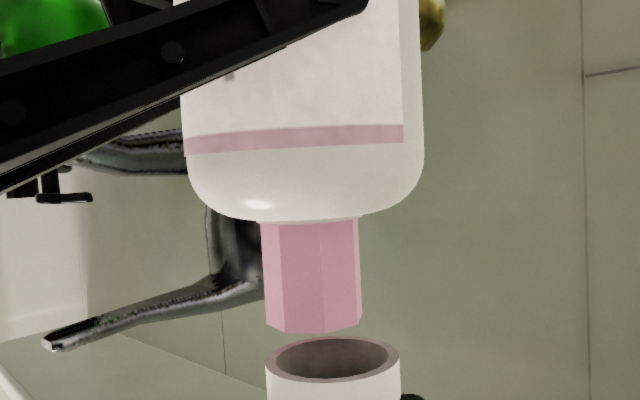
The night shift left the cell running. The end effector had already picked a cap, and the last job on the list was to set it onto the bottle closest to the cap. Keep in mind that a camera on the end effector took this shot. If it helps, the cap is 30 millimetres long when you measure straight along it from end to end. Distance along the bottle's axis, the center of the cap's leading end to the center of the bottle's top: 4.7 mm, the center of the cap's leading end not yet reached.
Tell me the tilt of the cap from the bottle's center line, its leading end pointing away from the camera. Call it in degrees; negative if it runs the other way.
1
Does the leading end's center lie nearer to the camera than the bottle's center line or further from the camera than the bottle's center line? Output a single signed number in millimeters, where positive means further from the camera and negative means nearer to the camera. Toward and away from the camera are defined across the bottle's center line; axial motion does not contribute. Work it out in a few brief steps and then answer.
Leading end at (331, 356), bottle at (315, 318)
Gap along the axis ≈ 4.7 mm
Pushed straight on, it lands at (330, 330)
Its miss has a component of 12.8 px nearer to the camera
Scale that way ≈ 1.66 px/mm
Offset = 12.8 / 1.66 = 7.7 mm
Answer: -7.7
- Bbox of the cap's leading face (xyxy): [264, 335, 399, 383]
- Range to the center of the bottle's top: 10.3 cm
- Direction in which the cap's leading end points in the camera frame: [-0.06, -1.00, -0.05]
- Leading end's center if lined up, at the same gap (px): (316, 342)
